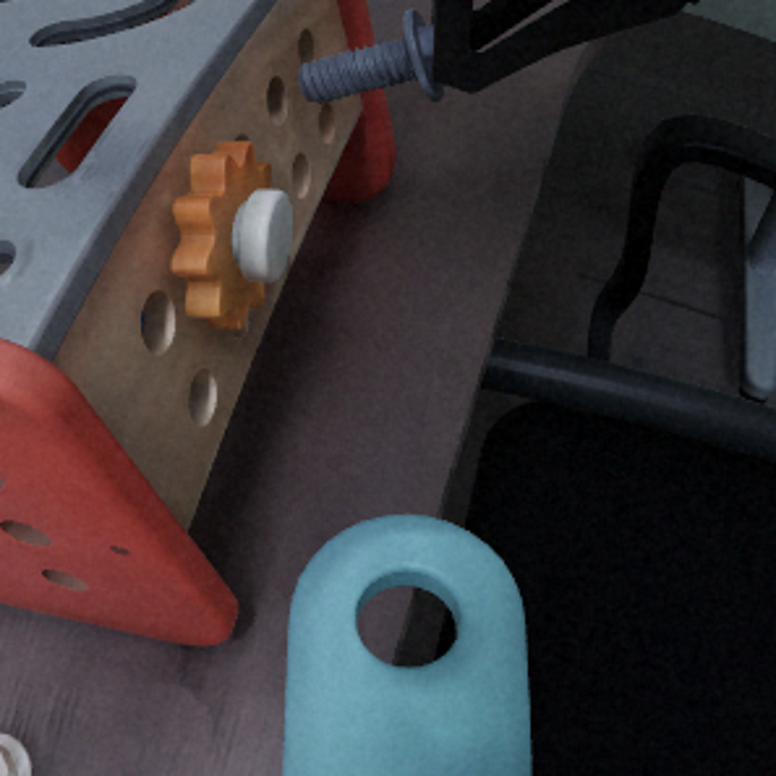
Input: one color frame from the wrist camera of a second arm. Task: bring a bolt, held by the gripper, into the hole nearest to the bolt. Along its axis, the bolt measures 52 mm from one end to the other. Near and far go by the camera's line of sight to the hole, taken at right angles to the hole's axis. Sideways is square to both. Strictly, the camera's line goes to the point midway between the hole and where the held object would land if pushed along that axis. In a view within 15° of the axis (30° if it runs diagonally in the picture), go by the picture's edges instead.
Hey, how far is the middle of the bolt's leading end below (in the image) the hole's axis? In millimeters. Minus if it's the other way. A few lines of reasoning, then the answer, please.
Leading end at (305, 84), hole at (277, 100)
Gap along the axis ≈ 8.5 mm
Pushed straight in, it lands at (281, 85)
Its miss has a component of 14.7 px up in the image
Scale that way ≈ 2.78 px/mm
Offset = 14.7 / 2.78 = 5.3 mm
Answer: -5.3

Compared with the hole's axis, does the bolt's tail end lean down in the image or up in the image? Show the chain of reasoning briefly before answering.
Leading end at (305, 84)
30 mm back along its center line: (393, 61)
If it were straight, that would be at (395, 81)
The difference has a component of 20.1 px up in the image
At about 2.87 px/mm, that's 20.1 / 2.87 = 7.0 mm
Its tail end leans asin(7.0 / 30) = 13° that way, so its leading end points down in the image
Answer: up

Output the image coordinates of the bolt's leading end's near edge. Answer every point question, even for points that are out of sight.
(298, 84)

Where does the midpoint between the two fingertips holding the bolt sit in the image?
(451, 65)
